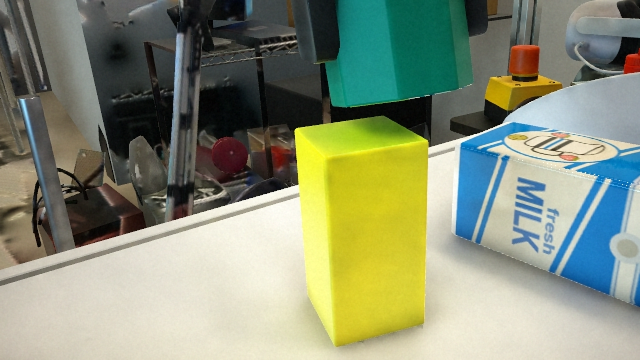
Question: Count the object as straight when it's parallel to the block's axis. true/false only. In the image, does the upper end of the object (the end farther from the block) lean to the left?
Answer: true
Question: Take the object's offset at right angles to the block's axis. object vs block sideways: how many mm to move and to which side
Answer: 13 mm, left
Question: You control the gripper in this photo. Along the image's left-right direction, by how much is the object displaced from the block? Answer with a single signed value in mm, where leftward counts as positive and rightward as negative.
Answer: -13 mm
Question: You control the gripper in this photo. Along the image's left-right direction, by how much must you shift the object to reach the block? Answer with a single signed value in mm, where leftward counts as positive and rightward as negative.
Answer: +13 mm
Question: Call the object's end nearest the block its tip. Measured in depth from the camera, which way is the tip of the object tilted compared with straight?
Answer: Toward the camera
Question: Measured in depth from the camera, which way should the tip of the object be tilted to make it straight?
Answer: Away from the camera
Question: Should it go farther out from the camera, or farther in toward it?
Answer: Farther in toward the camera, 7 mm.
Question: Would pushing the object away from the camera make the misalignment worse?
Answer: Yes
